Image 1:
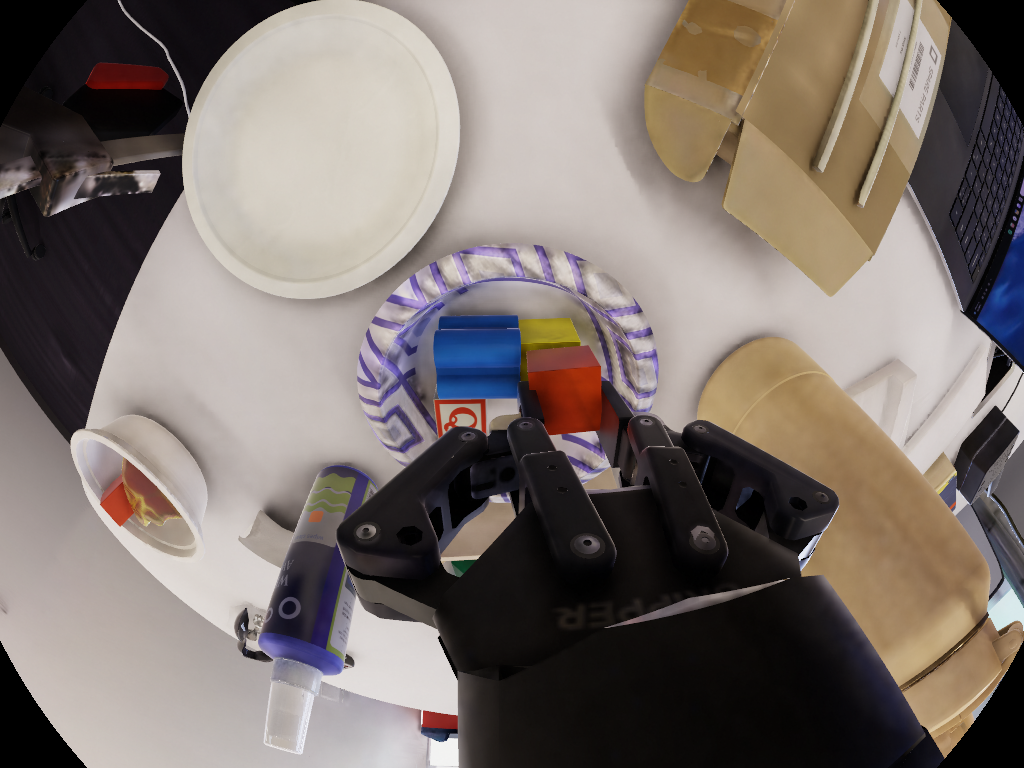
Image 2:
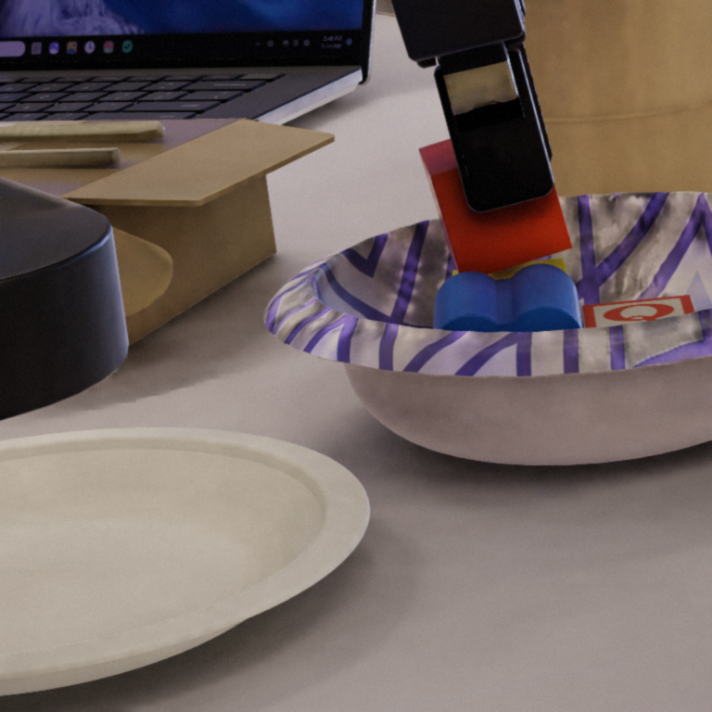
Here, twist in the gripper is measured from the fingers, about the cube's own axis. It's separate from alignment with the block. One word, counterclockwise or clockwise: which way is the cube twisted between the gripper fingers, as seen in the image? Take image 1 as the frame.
counterclockwise
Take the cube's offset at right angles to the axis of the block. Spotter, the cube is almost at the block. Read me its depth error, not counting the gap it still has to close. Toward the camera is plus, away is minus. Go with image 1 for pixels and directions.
-1.6 mm
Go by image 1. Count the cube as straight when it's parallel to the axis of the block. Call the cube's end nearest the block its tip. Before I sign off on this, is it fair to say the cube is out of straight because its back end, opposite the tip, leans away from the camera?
No
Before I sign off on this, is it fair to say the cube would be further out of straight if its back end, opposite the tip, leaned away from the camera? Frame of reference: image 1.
No
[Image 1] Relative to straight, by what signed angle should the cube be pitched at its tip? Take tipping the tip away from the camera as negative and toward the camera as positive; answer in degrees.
+10°
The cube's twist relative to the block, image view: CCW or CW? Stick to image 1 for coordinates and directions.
CCW
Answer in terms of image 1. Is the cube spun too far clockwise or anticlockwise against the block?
anticlockwise
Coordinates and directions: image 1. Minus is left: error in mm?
3.7 mm
